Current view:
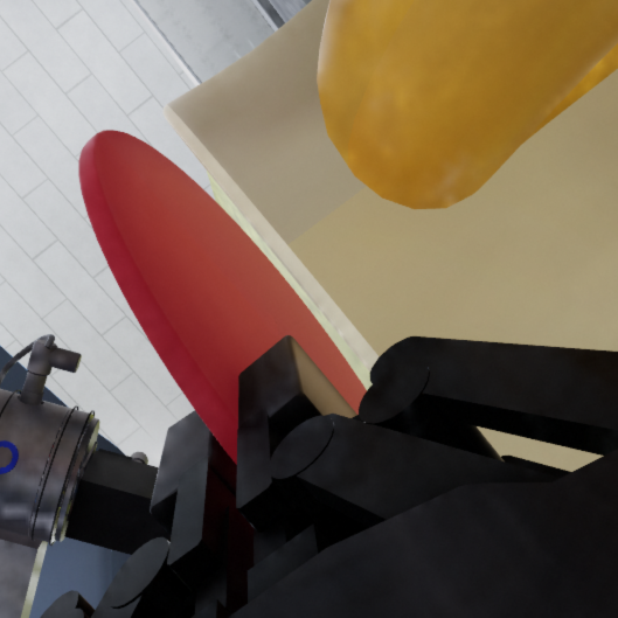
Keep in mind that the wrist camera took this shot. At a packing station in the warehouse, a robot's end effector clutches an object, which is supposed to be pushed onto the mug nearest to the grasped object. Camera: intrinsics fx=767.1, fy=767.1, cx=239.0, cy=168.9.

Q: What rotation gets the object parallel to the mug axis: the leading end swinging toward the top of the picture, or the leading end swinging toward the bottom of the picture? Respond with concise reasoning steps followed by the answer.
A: Leading end at (278, 336)
10 mm back along its center line: (232, 372)
If it were straight, that would be at (231, 374)
The difference has a component of 1.7 px toward the top of the picture
At about 6.13 px/mm, that's 1.7 / 6.13 = 0.3 mm
Its tail end leans asin(0.3 / 10) = 2° that way, so its leading end points toward the bottom of the picture
So: up

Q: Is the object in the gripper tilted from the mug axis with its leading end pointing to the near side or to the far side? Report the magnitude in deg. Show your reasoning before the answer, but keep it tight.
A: If it were straight, the object would be seen about 94° from end-on
It's seen about 102° from end-on
Its tail end leans 102 - 94 = 8° to the far side, so its leading end points to the near side
So: near side, 8 degrees
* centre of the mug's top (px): (331, 324)
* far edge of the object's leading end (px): (313, 313)
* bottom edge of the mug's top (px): (522, 561)
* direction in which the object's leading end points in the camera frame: [0.77, -0.63, -0.11]
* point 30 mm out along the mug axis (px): (193, 437)
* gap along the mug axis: 8.1 mm
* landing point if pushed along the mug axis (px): (316, 305)
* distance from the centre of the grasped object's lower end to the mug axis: 5.2 mm
